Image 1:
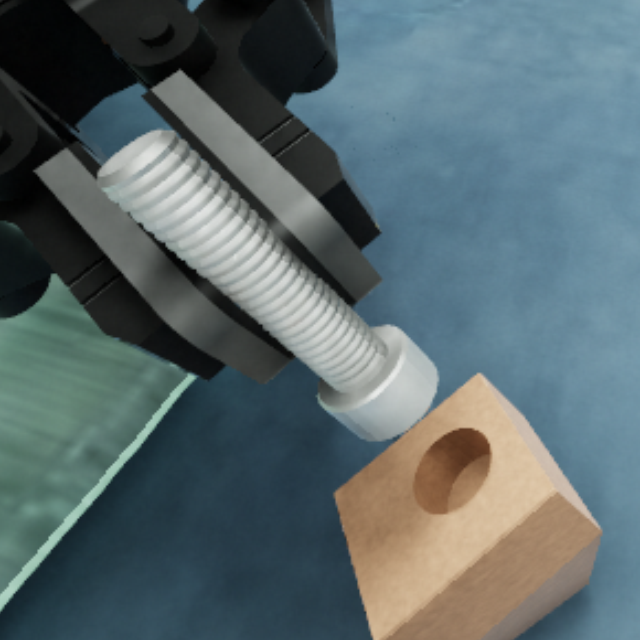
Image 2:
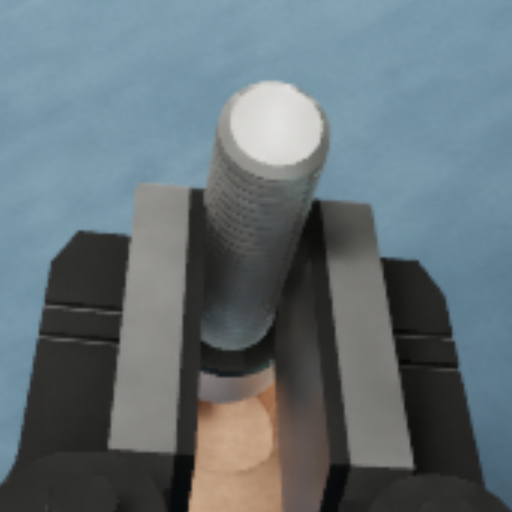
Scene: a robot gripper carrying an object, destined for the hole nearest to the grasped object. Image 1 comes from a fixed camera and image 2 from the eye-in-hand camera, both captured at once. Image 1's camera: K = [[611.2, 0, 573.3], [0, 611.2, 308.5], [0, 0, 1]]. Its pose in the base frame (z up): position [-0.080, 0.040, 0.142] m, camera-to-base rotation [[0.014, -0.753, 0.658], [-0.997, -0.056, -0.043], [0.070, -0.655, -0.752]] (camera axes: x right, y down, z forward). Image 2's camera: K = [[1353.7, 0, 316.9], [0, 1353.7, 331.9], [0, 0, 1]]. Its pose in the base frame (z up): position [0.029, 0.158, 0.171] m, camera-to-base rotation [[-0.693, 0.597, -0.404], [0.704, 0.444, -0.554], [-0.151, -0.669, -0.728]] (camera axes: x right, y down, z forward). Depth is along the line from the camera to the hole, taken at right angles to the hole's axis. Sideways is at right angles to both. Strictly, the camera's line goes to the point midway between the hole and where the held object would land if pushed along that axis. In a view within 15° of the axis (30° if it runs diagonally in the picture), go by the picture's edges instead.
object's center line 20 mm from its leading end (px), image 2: (239,271)
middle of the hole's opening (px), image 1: (451,469)
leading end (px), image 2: (221,342)
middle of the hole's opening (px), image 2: (225,409)
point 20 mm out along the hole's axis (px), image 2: (250,356)
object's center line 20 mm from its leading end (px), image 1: (315,323)
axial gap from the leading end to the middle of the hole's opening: 20.8 mm
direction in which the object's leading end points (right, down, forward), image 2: [-0.16, 0.38, 0.91]
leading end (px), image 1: (398,400)
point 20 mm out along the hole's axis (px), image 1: (381,417)
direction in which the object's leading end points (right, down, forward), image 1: [0.39, 0.64, 0.67]

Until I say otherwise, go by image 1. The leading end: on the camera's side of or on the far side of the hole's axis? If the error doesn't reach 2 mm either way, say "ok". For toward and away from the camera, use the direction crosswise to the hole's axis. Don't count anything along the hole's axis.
ok

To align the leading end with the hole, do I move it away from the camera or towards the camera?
away
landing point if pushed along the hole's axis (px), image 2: (197,399)

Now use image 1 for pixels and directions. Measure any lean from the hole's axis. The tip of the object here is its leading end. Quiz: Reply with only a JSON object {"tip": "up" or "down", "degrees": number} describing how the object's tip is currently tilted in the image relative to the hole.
{"tip": "down", "degrees": 3}
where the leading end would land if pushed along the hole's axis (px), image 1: (469,456)
